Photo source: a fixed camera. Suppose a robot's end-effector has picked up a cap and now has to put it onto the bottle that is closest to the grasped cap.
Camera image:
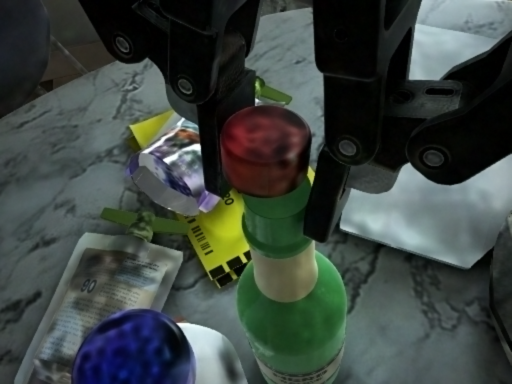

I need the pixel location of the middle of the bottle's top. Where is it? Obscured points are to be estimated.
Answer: (276, 188)
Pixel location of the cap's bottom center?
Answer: (265, 165)
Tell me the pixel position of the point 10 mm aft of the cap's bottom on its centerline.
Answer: (265, 139)
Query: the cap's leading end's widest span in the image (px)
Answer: 86
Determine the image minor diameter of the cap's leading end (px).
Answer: 62
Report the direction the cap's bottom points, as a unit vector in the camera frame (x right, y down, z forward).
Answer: [0.01, 0.65, 0.76]
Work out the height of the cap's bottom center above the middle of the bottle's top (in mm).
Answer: 11.4
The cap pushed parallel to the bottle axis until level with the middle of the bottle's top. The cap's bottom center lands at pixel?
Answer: (267, 188)
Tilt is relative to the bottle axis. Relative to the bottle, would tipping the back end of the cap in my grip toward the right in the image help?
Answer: No
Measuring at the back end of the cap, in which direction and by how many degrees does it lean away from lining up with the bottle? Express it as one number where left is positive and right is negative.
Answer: -3°
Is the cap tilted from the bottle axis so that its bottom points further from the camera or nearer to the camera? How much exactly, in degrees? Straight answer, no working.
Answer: 7° nearer
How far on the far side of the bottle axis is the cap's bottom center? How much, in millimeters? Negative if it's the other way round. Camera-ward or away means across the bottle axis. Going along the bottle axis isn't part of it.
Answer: 0.5
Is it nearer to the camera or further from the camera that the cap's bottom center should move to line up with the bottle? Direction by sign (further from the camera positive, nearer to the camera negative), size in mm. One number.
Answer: -0.5
